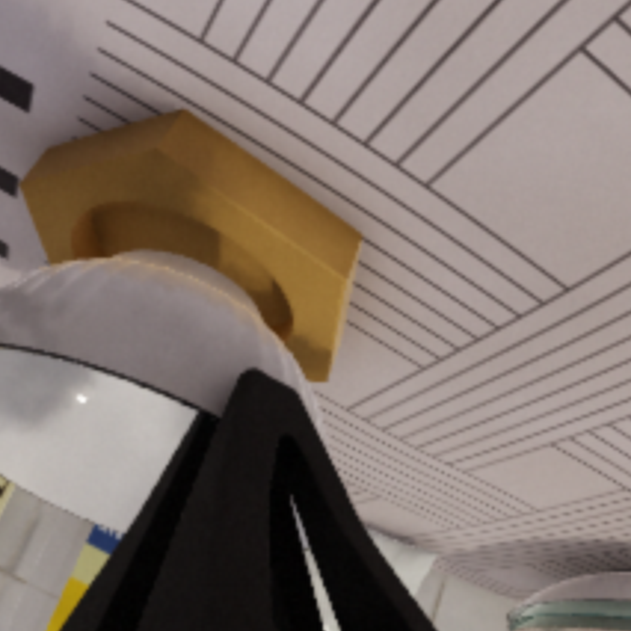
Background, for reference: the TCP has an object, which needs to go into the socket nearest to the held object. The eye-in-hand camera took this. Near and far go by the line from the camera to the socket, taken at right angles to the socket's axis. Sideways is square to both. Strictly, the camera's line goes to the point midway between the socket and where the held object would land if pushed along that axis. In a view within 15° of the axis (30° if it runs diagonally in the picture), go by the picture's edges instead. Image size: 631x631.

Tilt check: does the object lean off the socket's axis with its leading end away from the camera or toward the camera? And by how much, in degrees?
6 degrees away
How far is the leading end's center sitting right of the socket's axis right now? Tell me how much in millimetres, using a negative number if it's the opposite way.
3.4
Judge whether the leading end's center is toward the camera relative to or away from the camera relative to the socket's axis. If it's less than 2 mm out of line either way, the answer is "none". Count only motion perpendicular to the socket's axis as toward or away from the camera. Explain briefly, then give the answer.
Leading end at [177, 312], socket at [177, 289]
Gap along the axis ≈ 18.3 mm
Pushed straight in, it lands at [200, 266]
Its miss has a component of 31.3 px toward the camera
Scale that way ≈ 1.55 px/mm
Offset = 31.3 / 1.55 = 20.2 mm
=> Toward
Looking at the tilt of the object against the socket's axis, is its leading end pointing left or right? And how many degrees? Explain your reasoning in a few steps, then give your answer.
Leading end at [177, 312]
50 mm back along its center line: [119, 458]
If it were straight, that would be at [104, 457]
The difference has a component of 13.8 px right
At about 3.73 px/mm, that's 13.8 / 3.73 = 3.7 mm
Its back end leans asin(3.7 / 50) = 4° that way, so its leading end points left
=> 4 degrees left
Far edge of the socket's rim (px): [154, 335]
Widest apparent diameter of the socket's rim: 242 px
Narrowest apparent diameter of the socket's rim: 122 px
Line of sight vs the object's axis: 57 degrees
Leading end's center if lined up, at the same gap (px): [154, 332]
